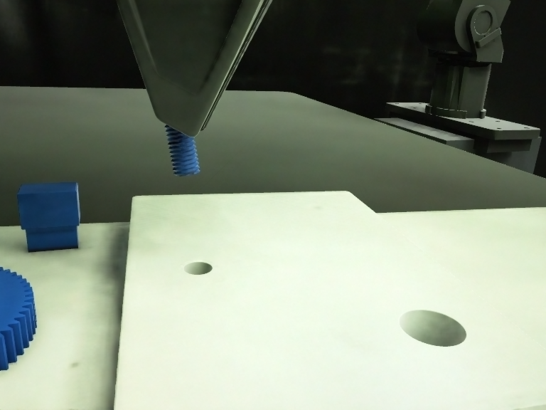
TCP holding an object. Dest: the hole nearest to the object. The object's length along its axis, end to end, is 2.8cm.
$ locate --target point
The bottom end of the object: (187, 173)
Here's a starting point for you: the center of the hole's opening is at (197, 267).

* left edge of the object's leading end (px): (173, 175)
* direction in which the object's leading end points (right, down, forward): [0.13, 0.95, 0.29]
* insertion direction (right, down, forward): [-0.05, 0.94, 0.33]
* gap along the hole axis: 0.031 m

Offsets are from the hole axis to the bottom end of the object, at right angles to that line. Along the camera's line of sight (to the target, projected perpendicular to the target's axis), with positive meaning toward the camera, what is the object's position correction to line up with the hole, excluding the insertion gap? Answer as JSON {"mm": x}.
{"mm": 2}

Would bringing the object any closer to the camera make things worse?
No

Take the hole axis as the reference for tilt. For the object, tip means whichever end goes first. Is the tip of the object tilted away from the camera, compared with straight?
No

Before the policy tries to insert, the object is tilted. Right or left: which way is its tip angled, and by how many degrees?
Right, 10 degrees

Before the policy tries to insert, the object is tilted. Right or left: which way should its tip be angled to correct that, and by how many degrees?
Left, 10 degrees
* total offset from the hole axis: 0.004 m
